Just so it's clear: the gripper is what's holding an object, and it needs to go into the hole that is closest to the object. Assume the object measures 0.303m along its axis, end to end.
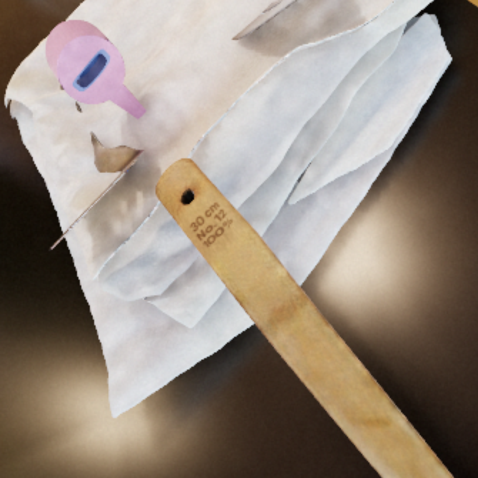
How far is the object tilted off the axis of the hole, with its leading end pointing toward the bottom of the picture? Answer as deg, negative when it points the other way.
-6
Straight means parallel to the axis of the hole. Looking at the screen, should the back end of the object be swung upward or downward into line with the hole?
upward
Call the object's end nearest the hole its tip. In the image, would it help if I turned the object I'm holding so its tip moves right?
Yes
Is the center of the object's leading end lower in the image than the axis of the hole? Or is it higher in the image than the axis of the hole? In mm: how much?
Lower, 0.4 mm
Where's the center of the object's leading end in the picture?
(170, 173)
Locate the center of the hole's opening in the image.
(92, 71)
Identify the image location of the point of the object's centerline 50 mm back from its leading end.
(229, 244)
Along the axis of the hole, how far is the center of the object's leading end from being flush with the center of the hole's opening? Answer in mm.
124.6 mm
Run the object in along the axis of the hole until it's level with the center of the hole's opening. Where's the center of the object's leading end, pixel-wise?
(92, 72)
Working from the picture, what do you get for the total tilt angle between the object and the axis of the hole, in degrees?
8 degrees
